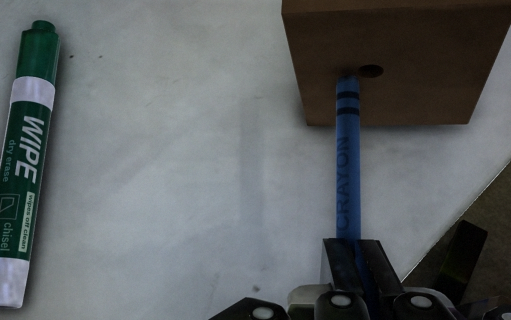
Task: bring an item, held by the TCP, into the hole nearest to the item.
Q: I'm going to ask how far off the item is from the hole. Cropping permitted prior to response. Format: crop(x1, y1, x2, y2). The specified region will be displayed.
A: crop(290, 50, 410, 170)
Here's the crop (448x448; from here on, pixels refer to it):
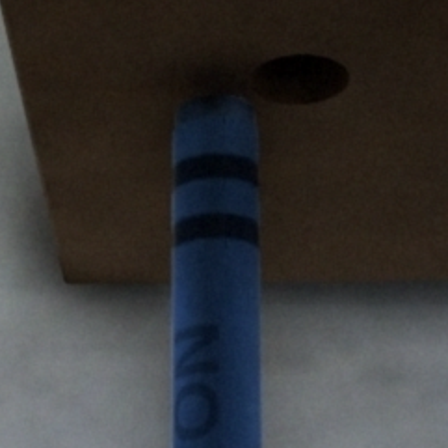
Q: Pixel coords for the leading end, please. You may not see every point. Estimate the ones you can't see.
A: (215, 109)
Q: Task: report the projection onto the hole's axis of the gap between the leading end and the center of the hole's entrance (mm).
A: 3
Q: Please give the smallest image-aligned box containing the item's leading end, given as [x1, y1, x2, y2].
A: [175, 91, 255, 126]
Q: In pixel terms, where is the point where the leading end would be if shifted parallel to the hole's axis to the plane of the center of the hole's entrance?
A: (215, 82)
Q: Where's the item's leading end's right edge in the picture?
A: (255, 107)
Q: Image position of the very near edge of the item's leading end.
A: (214, 91)
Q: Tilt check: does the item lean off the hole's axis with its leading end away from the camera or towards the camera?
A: towards
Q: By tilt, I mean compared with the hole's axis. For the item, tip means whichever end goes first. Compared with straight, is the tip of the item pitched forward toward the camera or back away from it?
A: The tip is pitched forward toward the camera.
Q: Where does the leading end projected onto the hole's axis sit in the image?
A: (299, 107)
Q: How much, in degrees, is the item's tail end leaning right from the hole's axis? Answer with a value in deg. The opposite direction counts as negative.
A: 1
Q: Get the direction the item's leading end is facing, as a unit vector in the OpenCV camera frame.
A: [0.04, -0.96, 0.29]
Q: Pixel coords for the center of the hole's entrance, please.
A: (299, 80)
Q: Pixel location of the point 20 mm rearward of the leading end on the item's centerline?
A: (216, 311)
